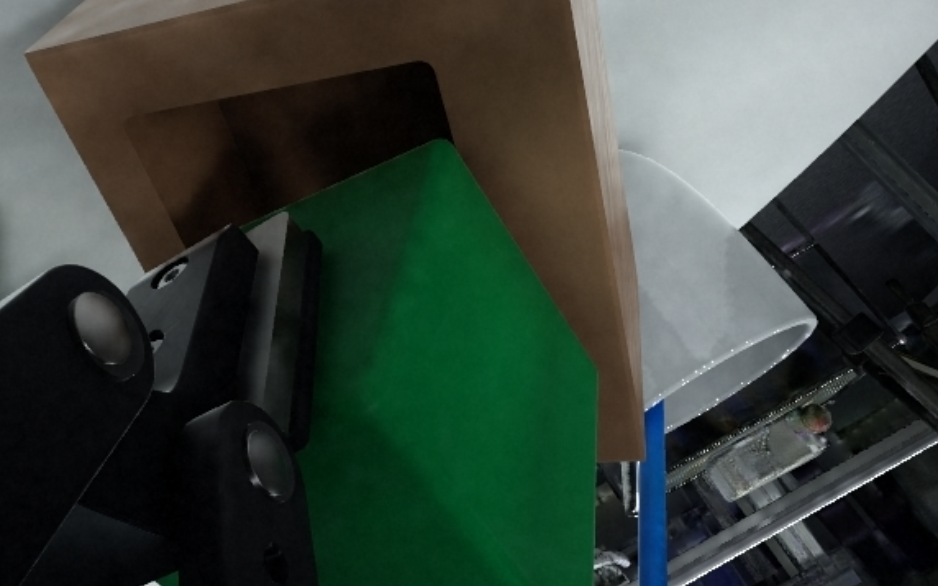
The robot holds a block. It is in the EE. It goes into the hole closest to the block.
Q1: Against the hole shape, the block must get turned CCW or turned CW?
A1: CW
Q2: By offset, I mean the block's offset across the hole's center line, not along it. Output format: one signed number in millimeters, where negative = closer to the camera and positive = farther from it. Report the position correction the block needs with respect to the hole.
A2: -7.6
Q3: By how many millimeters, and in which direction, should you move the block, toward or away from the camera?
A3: 7.6 mm toward the camera
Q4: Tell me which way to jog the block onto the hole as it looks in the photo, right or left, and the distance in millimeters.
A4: Left, 15.6 millimeters
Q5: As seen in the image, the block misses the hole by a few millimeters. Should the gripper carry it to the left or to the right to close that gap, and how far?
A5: To the left, 15.6 mm
